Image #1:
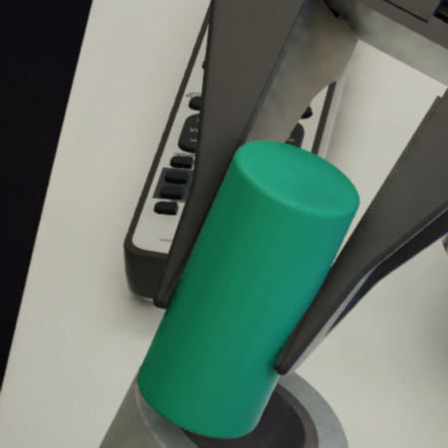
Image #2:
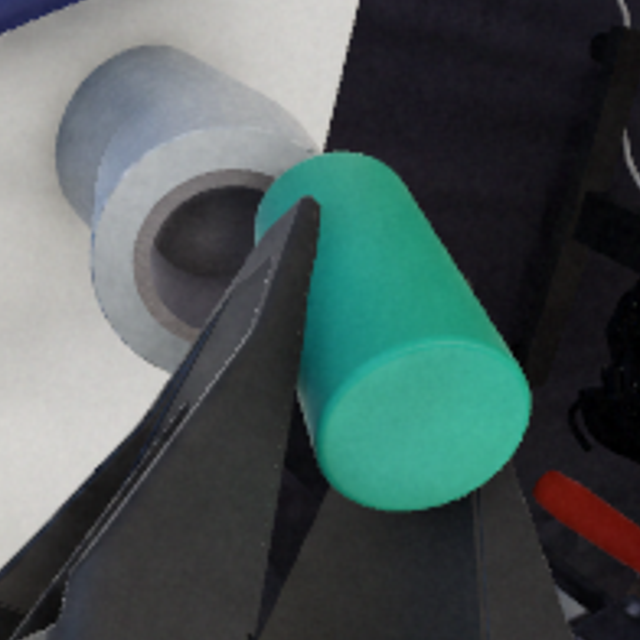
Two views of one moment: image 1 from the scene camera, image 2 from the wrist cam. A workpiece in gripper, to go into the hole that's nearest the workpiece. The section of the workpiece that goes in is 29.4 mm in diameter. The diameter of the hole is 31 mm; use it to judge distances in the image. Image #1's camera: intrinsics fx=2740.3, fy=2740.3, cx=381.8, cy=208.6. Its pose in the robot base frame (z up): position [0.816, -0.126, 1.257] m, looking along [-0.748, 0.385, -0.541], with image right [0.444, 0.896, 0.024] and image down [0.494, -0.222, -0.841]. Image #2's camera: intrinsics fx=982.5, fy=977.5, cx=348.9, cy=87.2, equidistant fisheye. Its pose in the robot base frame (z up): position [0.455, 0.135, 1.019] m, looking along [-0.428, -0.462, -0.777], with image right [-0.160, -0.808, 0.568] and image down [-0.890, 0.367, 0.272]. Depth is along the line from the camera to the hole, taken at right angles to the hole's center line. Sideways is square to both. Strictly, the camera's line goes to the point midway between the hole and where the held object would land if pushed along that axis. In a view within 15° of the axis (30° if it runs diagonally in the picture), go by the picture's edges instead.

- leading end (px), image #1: (196, 400)
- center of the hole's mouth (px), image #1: (244, 418)
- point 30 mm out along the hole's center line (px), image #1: (295, 324)
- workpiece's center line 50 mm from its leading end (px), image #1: (278, 217)
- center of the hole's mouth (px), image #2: (230, 262)
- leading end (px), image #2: (333, 223)
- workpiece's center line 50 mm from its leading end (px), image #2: (408, 382)
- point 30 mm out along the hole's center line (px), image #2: (250, 327)
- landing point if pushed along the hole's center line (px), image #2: (321, 205)
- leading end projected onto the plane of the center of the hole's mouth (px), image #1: (178, 434)
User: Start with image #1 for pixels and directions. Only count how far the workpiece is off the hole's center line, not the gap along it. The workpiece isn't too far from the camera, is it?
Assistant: No, it isn't.
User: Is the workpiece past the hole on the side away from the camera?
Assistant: No
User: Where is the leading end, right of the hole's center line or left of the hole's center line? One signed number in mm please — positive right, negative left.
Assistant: -11
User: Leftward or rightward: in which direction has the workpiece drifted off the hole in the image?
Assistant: Leftward
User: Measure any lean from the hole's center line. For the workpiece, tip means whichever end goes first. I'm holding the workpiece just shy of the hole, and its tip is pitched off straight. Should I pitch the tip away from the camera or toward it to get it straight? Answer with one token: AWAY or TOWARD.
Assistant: AWAY
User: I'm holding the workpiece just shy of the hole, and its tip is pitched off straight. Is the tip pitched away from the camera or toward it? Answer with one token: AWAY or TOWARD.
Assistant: TOWARD
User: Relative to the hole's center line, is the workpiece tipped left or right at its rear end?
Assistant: left
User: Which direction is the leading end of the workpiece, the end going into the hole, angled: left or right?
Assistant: right
